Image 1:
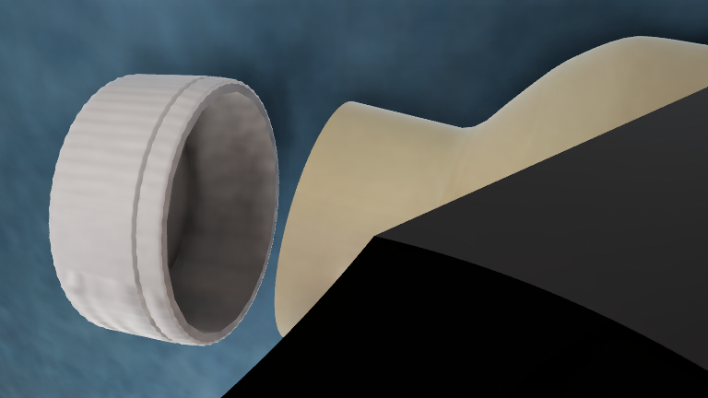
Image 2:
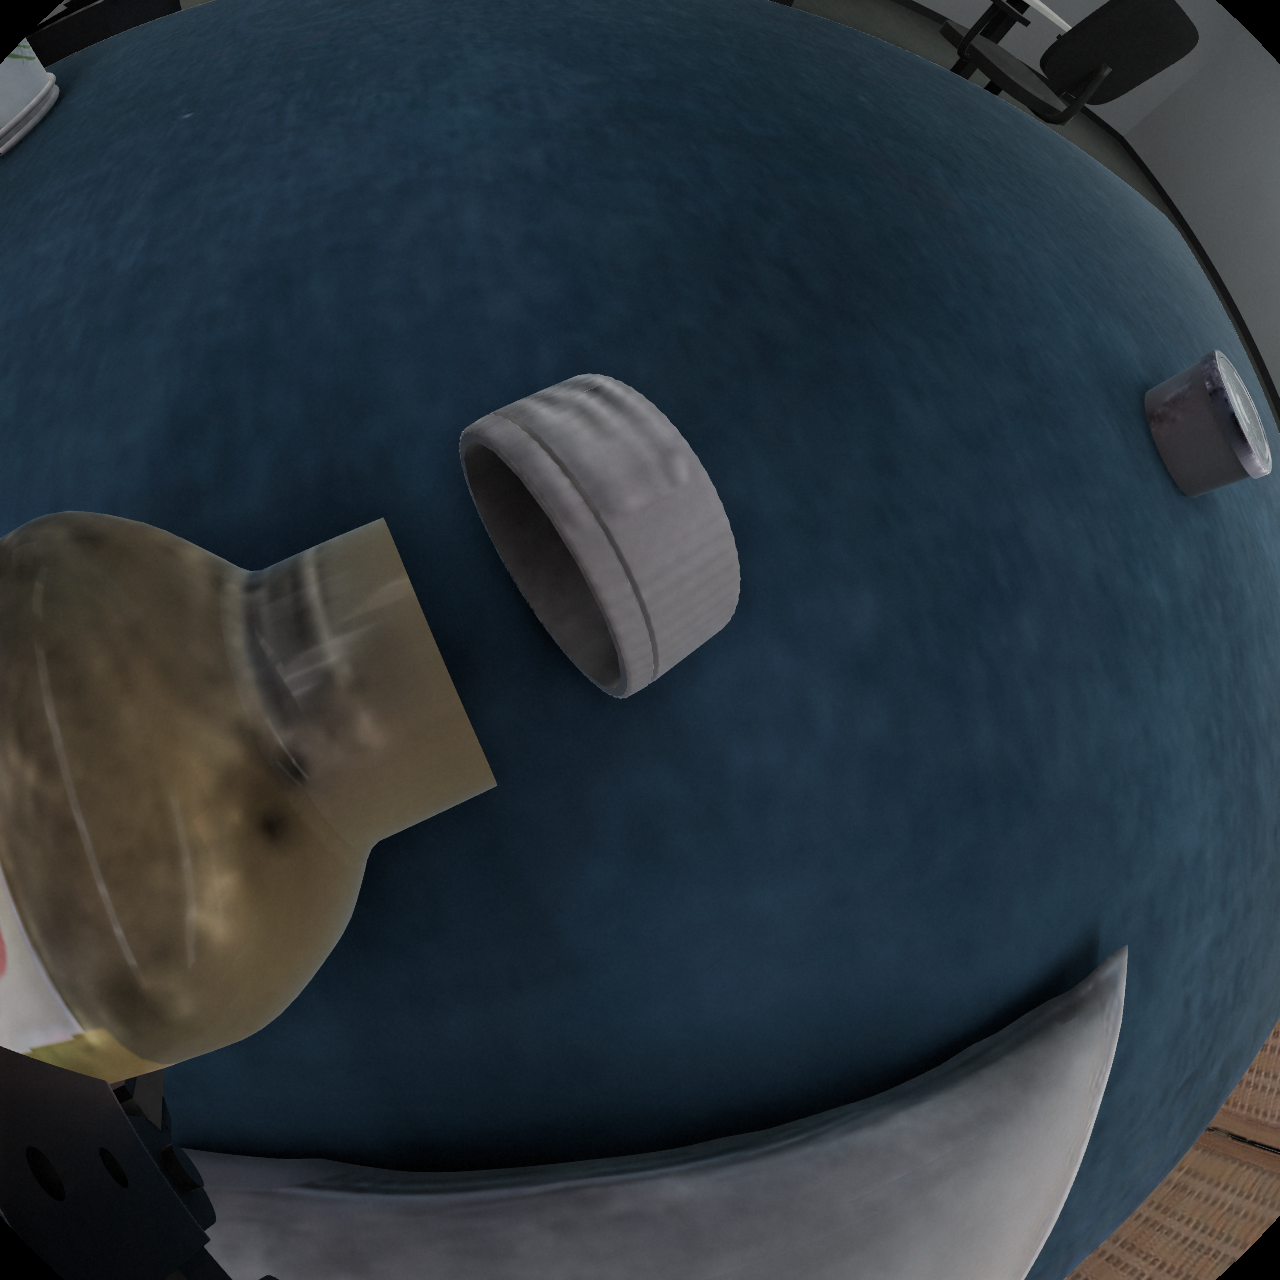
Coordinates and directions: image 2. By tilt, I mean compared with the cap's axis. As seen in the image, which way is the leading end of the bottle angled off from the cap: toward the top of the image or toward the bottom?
bottom

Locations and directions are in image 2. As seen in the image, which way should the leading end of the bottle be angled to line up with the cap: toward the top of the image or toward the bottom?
top

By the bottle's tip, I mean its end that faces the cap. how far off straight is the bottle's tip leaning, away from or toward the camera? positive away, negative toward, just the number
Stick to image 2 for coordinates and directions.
+1.6°

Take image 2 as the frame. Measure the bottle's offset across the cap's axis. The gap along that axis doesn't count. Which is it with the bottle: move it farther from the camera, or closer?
Move it farther from the camera, 3 mm.

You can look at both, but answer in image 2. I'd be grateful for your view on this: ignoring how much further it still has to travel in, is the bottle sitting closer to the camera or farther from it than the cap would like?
closer

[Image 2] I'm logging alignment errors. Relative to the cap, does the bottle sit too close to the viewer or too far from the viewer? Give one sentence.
It sits too close to the viewer.

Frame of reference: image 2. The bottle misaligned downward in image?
Yes
